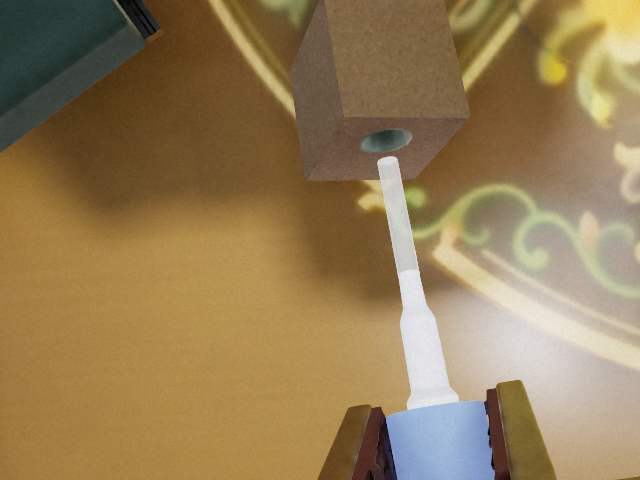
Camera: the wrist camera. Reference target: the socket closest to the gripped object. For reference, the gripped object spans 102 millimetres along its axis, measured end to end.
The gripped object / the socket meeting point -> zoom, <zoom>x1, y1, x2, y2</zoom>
<zoom>240, 90, 430, 280</zoom>
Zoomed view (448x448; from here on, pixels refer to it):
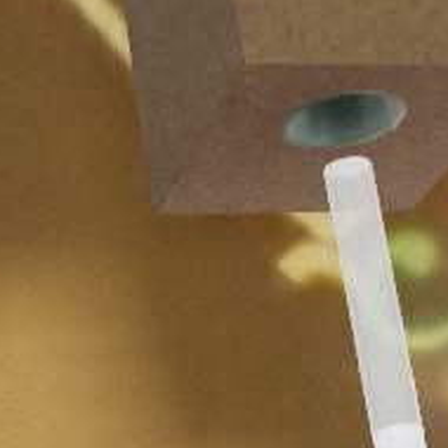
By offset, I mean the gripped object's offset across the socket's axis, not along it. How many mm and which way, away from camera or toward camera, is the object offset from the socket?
4.7 mm away from the camera.
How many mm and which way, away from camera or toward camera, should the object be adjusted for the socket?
4.7 mm toward the camera.
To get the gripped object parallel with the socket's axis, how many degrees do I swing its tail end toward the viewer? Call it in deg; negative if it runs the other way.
0
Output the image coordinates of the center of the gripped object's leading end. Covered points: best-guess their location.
[347, 167]
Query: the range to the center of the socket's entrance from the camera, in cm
17.6 cm
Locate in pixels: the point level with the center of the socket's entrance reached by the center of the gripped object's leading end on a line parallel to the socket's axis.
[342, 141]
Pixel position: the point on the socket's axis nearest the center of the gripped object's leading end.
[348, 147]
